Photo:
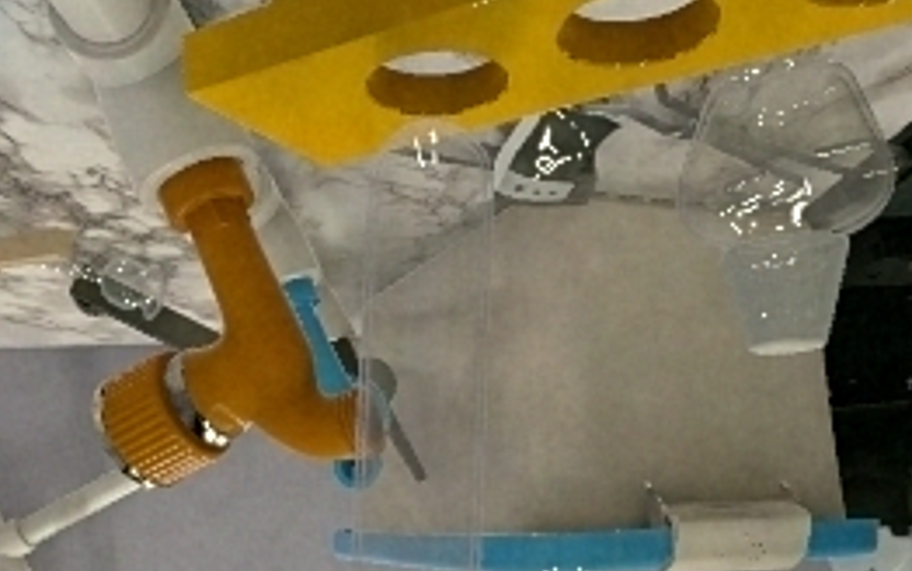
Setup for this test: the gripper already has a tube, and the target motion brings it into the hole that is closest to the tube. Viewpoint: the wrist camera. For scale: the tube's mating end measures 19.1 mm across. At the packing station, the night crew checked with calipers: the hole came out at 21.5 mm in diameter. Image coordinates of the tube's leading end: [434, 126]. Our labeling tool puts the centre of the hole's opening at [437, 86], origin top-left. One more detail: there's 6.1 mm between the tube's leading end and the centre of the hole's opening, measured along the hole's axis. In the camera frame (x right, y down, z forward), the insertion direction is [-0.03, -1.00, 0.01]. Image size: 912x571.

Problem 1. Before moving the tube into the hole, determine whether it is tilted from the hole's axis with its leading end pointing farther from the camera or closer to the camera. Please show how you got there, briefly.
If it were straight, the tube would be seen about 68° from end-on
It's seen about 64° from end-on
Its rear end leans 68 - 64 = 4° closer to the camera, so its leading end points farther from the camera
=> farther

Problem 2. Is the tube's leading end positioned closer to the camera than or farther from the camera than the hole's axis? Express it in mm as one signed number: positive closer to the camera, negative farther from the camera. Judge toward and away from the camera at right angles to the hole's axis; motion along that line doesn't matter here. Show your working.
Leading end at [434, 126], hole at [437, 86]
Gap along the axis ≈ 6.1 mm
Pushed straight in, it lands at [432, 88]
Its miss has a component of 1.8 px farther from the camera
Scale that way ≈ 2.8 px/mm
Offset = 1.8 / 2.8 = 0.6 mm
=> -0.6
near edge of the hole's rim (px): [436, 52]
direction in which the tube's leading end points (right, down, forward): [0.04, -1.00, 0.09]
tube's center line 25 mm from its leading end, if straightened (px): [439, 286]
